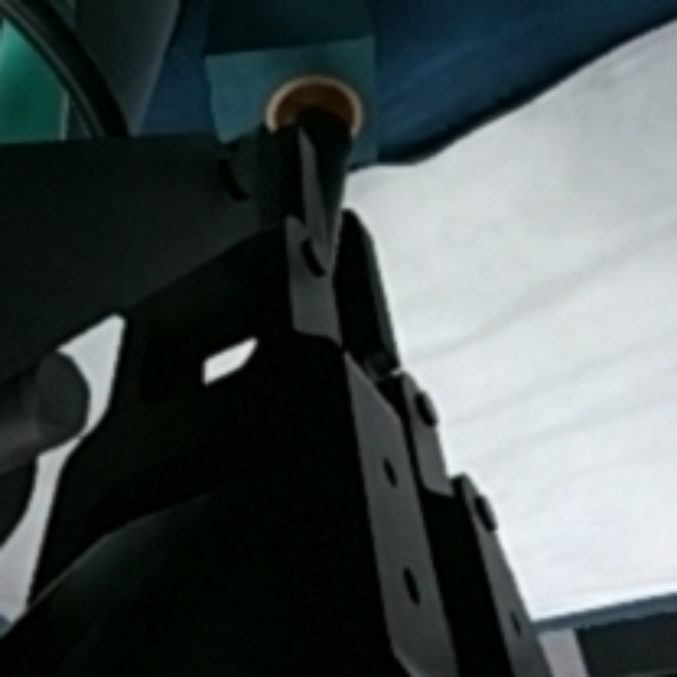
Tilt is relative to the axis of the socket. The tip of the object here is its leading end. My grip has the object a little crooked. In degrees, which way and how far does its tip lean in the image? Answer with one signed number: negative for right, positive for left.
-10°
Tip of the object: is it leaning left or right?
Right.
